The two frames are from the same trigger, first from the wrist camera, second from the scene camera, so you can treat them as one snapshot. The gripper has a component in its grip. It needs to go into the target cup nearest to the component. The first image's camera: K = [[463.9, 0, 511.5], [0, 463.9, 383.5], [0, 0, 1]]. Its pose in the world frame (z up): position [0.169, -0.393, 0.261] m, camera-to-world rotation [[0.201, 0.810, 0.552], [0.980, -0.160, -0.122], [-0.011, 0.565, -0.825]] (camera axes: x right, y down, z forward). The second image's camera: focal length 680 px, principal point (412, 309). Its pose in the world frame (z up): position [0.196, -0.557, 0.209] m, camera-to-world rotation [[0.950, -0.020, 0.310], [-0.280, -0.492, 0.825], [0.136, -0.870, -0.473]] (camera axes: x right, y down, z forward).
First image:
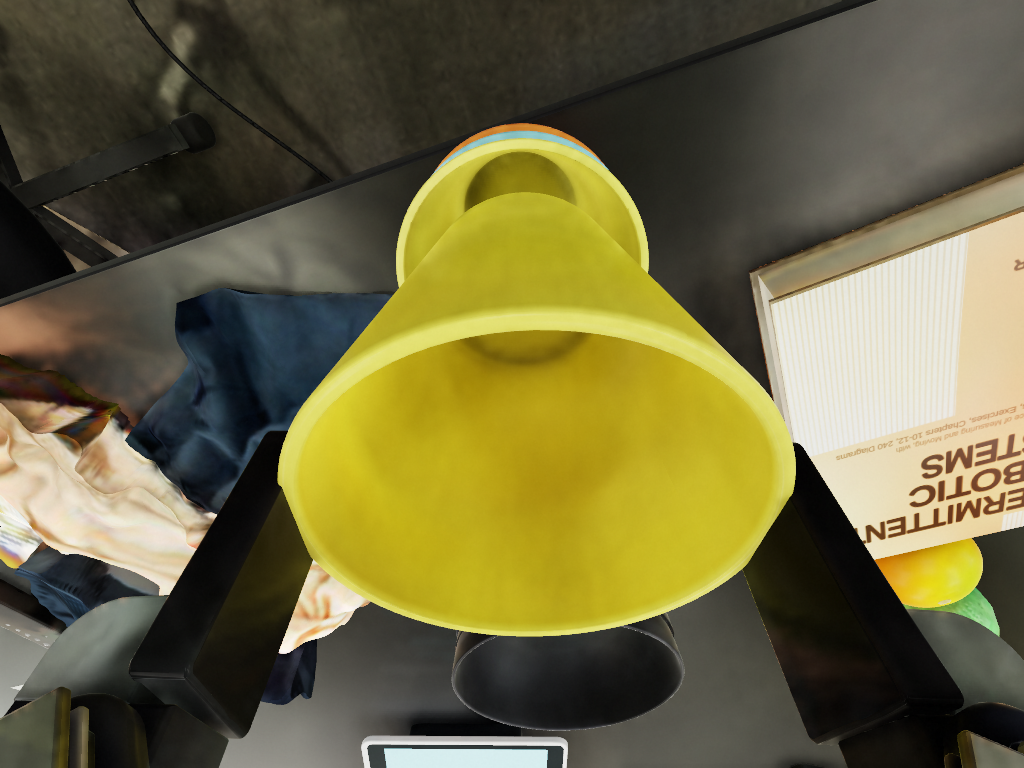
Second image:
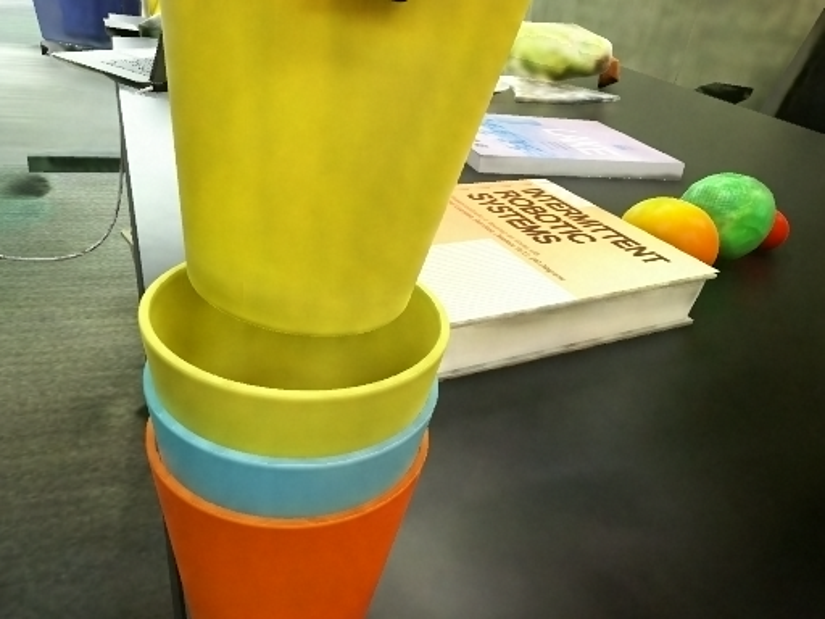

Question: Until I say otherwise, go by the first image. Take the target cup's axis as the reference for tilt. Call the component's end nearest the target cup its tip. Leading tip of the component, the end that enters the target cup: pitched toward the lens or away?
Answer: Toward the lens
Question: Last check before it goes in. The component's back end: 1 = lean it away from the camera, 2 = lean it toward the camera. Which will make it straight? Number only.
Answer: 2
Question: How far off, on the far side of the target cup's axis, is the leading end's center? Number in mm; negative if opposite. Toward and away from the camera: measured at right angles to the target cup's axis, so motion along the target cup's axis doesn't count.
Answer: 0
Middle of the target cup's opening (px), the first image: (521, 279)
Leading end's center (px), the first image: (523, 286)
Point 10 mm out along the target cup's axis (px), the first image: (522, 292)
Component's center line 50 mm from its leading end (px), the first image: (527, 392)
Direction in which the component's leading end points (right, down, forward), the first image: [0.00, -0.62, 0.78]
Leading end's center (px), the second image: (300, 282)
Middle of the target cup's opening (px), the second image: (300, 305)
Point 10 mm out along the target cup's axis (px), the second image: (303, 271)
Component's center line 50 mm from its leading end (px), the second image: (330, 83)
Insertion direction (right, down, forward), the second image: [-0.14, 0.87, 0.47]
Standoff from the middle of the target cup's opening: 7 mm
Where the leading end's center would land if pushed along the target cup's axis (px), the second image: (299, 304)
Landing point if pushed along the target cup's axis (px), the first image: (523, 278)
